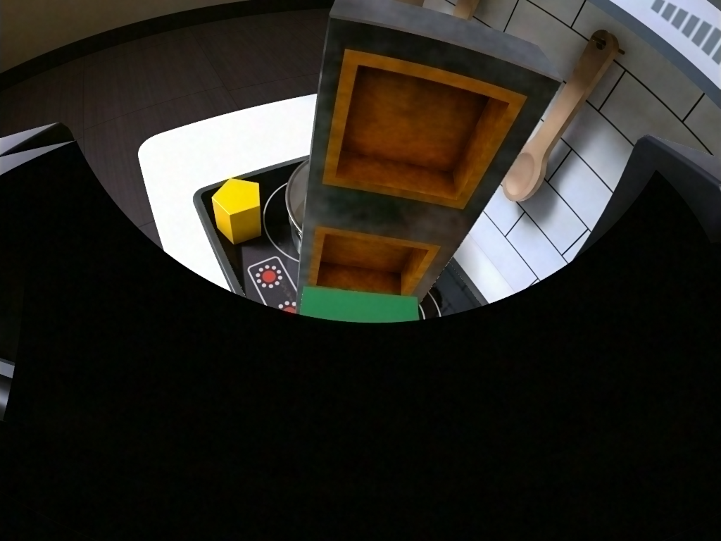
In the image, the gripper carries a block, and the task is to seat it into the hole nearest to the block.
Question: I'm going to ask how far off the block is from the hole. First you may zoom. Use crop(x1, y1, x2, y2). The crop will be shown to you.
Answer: crop(230, 130, 490, 390)
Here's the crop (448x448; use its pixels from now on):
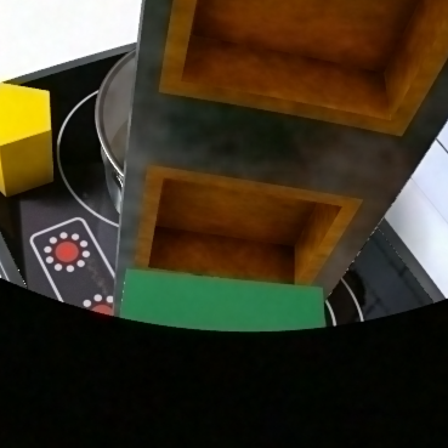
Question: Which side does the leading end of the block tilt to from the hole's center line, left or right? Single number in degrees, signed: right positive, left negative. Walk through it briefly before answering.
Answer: Leading end at (215, 326)
10 mm back along its center line: (213, 368)
If it were straight, that would be at (212, 370)
The difference has a component of 1.1 px right
At about 4.85 px/mm, that's 1.1 / 4.85 = 0.2 mm
Its rear end leans asin(0.2 / 10) = 1° that way, so its leading end points left
=> -1
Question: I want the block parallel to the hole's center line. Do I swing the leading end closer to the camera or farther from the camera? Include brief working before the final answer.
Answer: Leading end at (215, 326)
10 mm back along its center line: (213, 368)
If it were straight, that would be at (212, 370)
The difference has a component of 1.6 px closer to the camera
At about 1.74 px/mm, that's 1.6 / 1.74 = 0.9 mm
Its rear end leans asin(0.9 / 10) = 5° that way, so its leading end points farther from the camera
=> closer
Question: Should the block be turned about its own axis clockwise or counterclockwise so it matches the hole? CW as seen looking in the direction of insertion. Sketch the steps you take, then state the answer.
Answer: Across its leading end, its midline runs from (126, 318) to (301, 334)
Matched to the hole, that would run from (126, 315) to (300, 336)
So it's rolled about 4° counterclockwise
=> clockwise
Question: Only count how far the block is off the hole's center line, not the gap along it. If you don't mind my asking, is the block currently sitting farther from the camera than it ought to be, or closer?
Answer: closer
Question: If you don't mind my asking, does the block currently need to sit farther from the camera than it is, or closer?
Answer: farther
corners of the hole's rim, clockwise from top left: (163, 177), (342, 206), (294, 287), (148, 267)
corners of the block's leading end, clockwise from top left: (126, 268), (323, 287), (284, 371), (127, 357)
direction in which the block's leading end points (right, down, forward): [0.03, -0.79, 0.61]
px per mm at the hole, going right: 4.2
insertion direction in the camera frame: [0.06, -0.84, 0.54]
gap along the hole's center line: 25.2 mm
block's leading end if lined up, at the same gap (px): (231, 335)
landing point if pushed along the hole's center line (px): (222, 228)
